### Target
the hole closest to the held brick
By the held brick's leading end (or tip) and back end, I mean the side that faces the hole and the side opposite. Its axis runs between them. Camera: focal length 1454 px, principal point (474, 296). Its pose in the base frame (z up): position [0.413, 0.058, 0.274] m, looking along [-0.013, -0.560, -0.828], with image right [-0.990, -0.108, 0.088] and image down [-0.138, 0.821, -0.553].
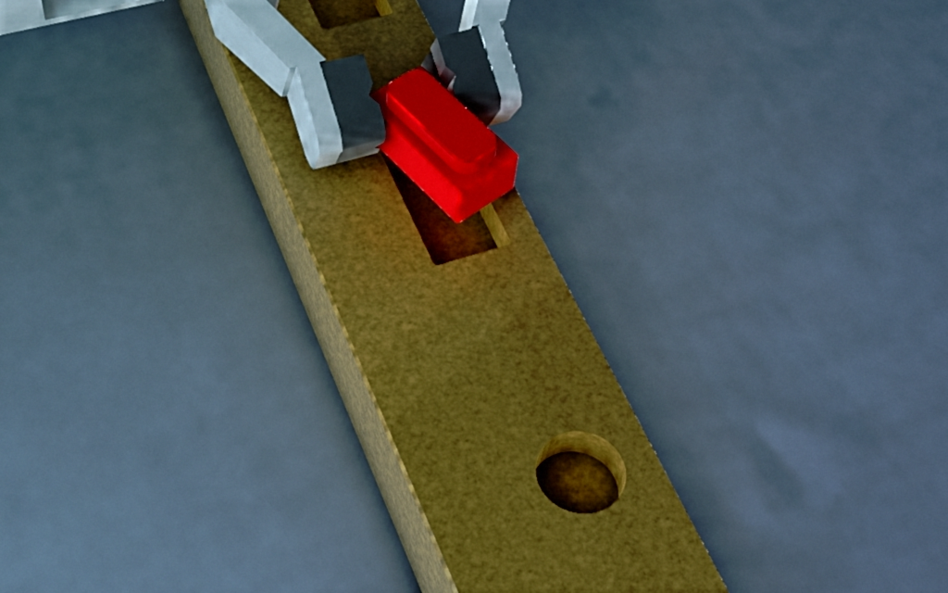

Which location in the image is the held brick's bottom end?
(437, 158)
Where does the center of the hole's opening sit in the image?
(444, 195)
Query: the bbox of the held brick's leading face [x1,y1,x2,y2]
[360, 96, 515, 224]
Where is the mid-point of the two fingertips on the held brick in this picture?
(419, 142)
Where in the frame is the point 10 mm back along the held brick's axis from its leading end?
(440, 127)
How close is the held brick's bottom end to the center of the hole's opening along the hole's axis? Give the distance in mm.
8 mm
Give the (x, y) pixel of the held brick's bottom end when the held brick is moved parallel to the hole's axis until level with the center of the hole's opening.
(434, 182)
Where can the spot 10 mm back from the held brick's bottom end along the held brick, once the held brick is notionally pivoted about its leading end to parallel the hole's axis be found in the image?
(440, 127)
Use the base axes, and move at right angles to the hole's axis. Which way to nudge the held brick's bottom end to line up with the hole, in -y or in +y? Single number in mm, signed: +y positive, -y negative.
3
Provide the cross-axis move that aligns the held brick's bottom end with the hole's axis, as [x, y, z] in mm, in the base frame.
[-2.4, 3.1, 0.0]
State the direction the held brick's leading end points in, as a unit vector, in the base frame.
[0.00, 0.01, -1.00]
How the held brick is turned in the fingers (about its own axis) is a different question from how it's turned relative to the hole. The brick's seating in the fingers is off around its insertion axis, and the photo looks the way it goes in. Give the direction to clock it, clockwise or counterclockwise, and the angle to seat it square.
clockwise, 19.6°
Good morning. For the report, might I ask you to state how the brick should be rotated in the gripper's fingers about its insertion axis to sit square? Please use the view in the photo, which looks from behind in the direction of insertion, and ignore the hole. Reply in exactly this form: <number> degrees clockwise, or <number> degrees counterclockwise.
19.6 degrees clockwise
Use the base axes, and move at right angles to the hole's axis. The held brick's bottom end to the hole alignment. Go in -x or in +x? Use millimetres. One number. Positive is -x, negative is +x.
2
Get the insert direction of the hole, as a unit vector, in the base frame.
[0.00, 0.00, -1.00]
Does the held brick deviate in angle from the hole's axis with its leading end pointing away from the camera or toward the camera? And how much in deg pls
Toward, 0.5°
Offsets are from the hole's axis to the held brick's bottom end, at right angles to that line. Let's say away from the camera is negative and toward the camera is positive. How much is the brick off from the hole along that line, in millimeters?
-3 mm
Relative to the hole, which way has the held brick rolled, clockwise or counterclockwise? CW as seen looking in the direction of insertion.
Counterclockwise
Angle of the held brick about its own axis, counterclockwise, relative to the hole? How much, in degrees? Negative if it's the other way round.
18.5
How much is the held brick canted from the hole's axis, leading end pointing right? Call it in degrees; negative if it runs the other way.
0.2
